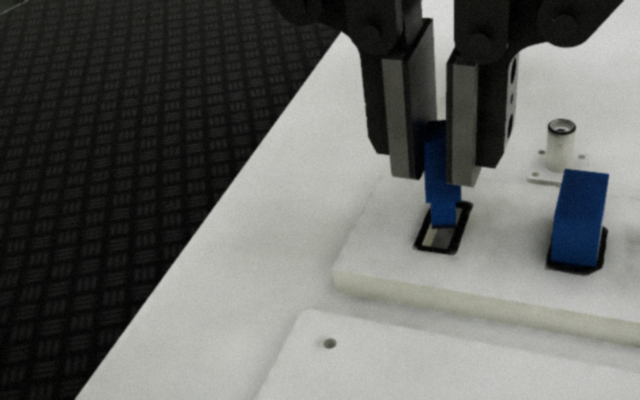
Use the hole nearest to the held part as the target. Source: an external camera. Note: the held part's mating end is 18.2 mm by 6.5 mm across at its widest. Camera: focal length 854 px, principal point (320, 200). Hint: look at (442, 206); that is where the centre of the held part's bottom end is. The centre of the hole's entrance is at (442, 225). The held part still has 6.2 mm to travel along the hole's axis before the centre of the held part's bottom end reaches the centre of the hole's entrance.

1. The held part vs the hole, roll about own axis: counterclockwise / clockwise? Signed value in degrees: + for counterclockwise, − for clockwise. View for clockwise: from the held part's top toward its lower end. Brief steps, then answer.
Across its lower end, its midline runs from (430, 207) to (454, 206)
Matched to the hole, that would run from (430, 205) to (453, 208)
So it's rolled about 17° counterclockwise
Final answer: 17
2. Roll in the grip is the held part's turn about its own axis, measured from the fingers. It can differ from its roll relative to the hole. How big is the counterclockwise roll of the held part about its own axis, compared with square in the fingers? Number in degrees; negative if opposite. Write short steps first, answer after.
Across its lower end, its midline runs from (430, 207) to (454, 206)
Square in the fingers, that would run from (430, 205) to (453, 208)
So it's rolled about 17° counterclockwise
Final answer: 17
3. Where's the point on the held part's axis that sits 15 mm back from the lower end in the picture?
(441, 163)
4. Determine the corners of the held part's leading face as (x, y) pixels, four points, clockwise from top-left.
(429, 187), (452, 186), (456, 228), (431, 228)
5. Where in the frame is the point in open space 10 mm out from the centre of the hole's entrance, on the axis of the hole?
(442, 197)
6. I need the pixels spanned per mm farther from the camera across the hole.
2.3
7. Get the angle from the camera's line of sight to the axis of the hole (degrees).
51
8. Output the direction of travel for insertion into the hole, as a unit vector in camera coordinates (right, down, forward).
[0.10, 0.79, 0.60]
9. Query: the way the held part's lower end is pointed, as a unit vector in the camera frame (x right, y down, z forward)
[0.11, 0.77, 0.63]
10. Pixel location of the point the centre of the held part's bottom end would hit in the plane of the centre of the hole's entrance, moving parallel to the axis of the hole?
(442, 224)
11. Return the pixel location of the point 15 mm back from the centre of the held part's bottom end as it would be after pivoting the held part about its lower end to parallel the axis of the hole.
(441, 162)
